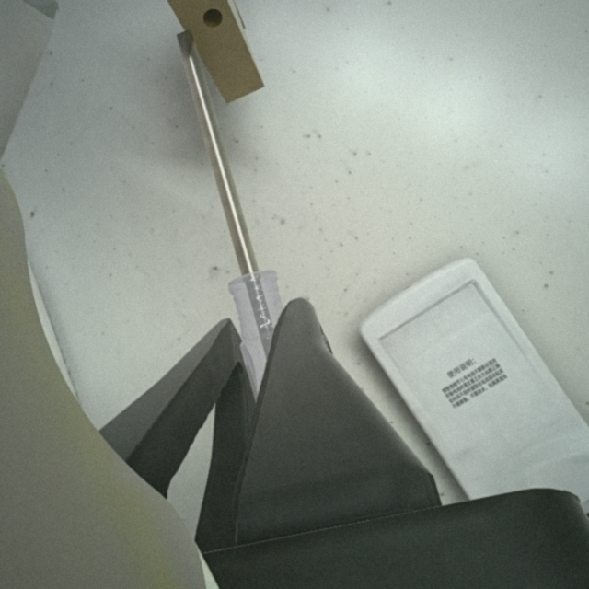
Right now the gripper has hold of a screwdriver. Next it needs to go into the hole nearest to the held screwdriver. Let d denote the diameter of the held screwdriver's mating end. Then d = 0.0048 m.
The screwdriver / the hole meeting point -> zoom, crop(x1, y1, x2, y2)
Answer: crop(80, 0, 240, 160)
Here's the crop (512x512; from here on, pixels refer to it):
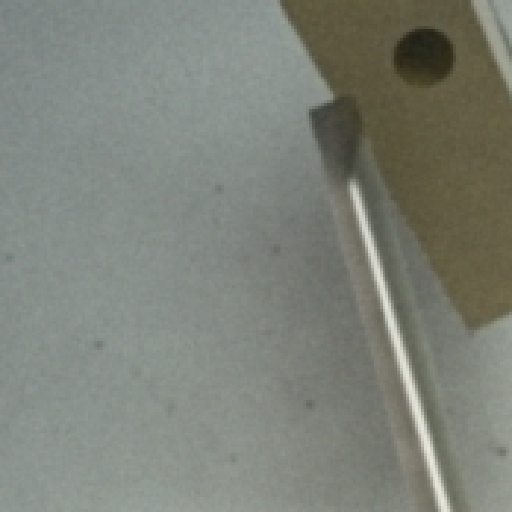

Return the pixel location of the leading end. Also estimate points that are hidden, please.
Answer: (331, 103)

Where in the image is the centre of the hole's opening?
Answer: (424, 58)

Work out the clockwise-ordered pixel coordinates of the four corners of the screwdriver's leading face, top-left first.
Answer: (305, 107), (350, 89), (356, 98), (312, 116)

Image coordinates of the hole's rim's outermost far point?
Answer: (432, 86)

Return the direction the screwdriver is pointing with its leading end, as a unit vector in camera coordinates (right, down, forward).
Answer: [-0.27, -0.96, 0.08]

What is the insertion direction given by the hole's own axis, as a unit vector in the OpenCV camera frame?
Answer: [-0.29, -0.89, 0.34]

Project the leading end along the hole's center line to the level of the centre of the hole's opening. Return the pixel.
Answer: (317, 55)

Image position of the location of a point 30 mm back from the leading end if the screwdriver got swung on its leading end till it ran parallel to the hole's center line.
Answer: (410, 364)

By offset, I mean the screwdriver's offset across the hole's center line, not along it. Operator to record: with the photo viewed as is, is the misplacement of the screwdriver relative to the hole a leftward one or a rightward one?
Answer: Leftward

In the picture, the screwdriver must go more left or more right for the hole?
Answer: More right

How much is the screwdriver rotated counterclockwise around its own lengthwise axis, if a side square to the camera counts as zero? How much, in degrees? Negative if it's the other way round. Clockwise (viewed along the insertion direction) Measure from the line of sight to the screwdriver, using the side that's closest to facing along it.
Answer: 14

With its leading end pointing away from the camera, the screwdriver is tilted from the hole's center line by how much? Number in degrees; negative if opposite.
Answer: -15

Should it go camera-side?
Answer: No.

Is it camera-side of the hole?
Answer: Yes.
